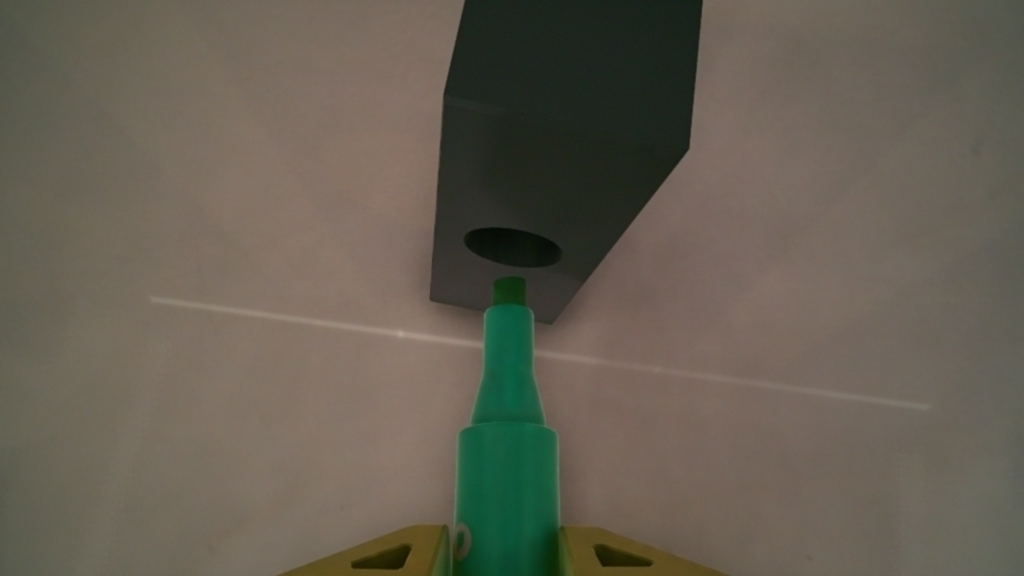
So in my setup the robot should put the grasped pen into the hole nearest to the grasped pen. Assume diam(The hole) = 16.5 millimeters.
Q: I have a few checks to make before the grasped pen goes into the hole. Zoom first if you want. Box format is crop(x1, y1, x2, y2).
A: crop(300, 96, 780, 576)
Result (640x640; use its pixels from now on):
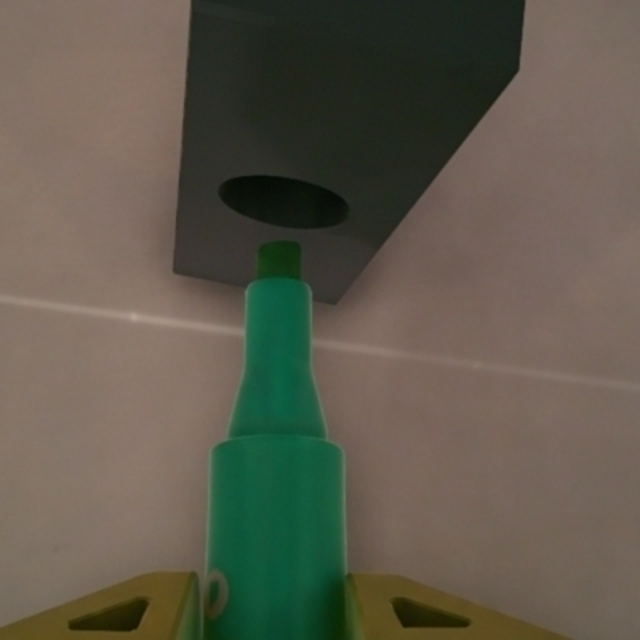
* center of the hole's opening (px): [284, 203]
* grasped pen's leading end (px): [279, 241]
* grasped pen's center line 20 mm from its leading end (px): [278, 397]
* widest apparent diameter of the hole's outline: 134 px
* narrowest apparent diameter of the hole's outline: 50 px
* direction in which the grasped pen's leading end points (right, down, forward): [0.01, -0.90, 0.43]
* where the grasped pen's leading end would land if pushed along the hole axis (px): [284, 213]
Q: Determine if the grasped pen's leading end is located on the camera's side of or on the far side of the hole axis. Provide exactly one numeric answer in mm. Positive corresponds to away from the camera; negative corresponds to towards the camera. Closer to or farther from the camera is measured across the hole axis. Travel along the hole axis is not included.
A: 3.3
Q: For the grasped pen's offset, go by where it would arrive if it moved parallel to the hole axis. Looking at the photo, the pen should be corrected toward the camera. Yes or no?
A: Yes
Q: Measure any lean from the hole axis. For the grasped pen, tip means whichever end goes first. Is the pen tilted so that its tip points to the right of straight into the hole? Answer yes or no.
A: no
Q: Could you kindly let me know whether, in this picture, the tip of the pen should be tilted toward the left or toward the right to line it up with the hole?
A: The tip should be tilted toward the right.
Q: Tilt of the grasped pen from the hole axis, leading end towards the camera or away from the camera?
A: away
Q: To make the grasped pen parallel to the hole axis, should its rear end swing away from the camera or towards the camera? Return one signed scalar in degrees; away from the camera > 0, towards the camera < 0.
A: 7
